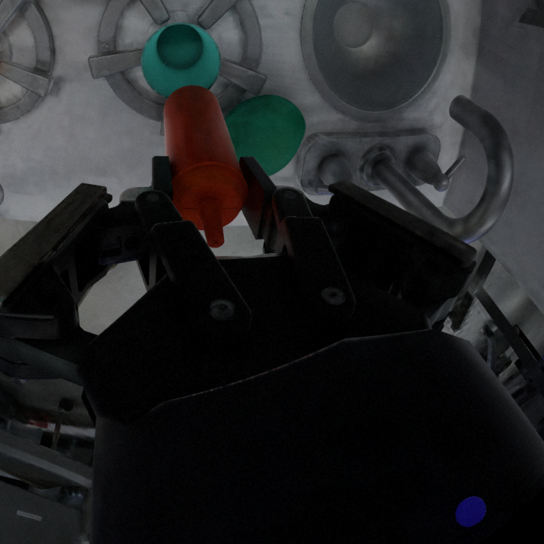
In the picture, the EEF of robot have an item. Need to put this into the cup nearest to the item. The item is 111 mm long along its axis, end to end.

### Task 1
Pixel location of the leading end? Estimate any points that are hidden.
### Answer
(191, 110)
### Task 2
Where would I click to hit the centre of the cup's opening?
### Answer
(181, 62)
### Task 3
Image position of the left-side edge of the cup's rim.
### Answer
(142, 62)
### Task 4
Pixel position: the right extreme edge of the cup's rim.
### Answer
(219, 63)
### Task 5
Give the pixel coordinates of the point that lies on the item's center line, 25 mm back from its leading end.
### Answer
(195, 130)
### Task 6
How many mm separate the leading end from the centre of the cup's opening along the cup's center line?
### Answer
Can't tell exactly from nearly end-on: about 0 to 21 mm. A side view would settle it.
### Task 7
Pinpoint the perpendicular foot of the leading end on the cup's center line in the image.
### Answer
(181, 63)
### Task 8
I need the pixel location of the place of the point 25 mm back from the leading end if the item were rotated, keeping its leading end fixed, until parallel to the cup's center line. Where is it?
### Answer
(193, 125)
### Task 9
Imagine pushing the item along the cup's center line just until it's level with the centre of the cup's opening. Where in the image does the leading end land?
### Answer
(191, 109)
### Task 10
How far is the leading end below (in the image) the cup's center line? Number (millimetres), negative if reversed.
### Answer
30
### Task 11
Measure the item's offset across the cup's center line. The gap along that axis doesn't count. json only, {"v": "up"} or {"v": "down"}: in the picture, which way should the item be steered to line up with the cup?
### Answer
{"v": "up"}
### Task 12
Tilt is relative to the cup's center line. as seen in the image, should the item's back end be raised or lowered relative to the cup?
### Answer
it should be raised.
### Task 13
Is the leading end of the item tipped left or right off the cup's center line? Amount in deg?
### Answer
3° left
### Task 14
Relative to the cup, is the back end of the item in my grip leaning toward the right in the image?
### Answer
Yes
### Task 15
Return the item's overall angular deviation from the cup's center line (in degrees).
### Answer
7
